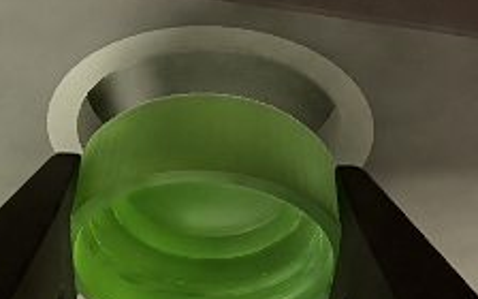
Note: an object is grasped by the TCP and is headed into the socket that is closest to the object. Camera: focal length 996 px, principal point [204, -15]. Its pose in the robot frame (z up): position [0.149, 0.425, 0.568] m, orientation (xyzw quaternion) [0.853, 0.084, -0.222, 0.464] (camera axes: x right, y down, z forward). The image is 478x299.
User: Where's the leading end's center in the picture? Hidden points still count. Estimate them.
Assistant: [207, 174]

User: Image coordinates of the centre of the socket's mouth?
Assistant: [210, 136]

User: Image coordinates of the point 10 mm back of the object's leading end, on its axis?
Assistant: [205, 244]

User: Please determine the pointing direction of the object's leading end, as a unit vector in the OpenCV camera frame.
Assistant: [0.02, -0.62, 0.78]

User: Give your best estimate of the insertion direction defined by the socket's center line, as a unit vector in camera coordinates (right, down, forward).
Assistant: [0.02, -0.68, 0.74]

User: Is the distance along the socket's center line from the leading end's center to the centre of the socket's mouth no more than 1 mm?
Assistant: no

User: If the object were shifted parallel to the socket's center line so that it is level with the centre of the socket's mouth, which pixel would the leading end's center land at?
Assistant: [208, 145]

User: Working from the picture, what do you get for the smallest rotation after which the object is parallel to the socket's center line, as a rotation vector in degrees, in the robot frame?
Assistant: [4, 0, -2]

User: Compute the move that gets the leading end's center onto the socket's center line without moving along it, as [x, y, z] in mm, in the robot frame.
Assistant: [0.1, 1.6, -0.5]

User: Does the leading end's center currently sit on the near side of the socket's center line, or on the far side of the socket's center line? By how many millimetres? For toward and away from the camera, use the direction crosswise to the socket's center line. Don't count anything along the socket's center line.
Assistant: 1.7 mm to the far side

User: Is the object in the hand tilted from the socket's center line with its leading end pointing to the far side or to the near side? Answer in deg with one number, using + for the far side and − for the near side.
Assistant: 4

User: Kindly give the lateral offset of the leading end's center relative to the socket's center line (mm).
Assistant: 1.7
